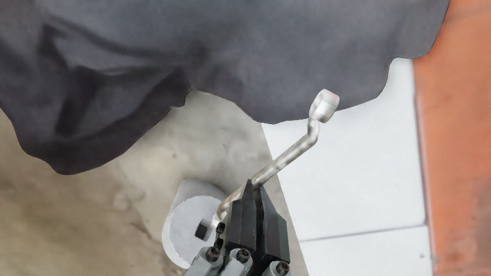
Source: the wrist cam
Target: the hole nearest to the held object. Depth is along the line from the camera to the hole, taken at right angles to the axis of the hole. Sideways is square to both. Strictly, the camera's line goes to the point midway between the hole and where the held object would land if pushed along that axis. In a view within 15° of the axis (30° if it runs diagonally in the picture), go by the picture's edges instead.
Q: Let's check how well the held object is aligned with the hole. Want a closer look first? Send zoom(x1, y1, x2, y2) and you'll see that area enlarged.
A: zoom(170, 170, 270, 270)
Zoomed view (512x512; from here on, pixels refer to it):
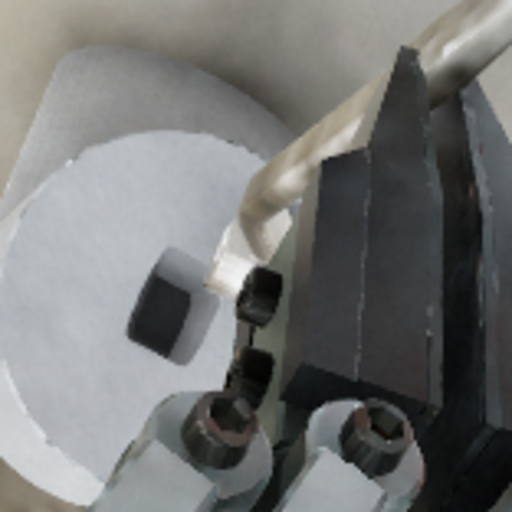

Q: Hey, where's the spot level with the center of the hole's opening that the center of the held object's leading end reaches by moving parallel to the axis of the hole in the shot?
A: [223, 275]

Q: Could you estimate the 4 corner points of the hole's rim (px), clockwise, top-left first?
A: [165, 241], [232, 278], [189, 371], [120, 334]

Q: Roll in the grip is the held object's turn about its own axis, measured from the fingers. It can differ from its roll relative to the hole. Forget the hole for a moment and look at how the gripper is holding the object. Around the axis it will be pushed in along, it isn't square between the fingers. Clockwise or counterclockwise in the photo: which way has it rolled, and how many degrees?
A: clockwise, 6 degrees

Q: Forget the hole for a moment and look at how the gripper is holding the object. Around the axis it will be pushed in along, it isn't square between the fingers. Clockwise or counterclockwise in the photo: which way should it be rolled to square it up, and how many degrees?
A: counterclockwise, 6 degrees

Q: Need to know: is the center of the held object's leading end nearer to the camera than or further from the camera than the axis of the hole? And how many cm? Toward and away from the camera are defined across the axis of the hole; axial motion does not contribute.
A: 0.8 cm further

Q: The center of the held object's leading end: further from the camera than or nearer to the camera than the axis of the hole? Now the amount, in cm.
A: 0.8 cm further

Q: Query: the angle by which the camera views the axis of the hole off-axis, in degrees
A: 19

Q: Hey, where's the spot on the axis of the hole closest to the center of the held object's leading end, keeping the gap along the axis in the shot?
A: [182, 303]

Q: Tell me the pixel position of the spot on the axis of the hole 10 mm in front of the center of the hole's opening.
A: [197, 295]

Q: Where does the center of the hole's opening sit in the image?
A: [177, 305]

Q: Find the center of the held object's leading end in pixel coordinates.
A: [228, 272]

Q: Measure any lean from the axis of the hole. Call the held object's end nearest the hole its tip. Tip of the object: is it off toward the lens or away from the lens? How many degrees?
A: Toward the lens, 3°

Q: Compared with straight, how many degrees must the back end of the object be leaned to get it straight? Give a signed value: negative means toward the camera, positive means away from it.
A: -3°

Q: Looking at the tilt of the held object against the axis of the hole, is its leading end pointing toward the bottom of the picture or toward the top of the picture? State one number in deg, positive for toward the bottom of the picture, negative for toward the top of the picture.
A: 3

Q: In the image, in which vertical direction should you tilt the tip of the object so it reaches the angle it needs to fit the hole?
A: Up

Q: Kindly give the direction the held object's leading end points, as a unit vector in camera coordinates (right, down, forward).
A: [-0.40, 0.44, 0.80]

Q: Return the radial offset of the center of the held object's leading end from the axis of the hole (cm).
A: 0.8
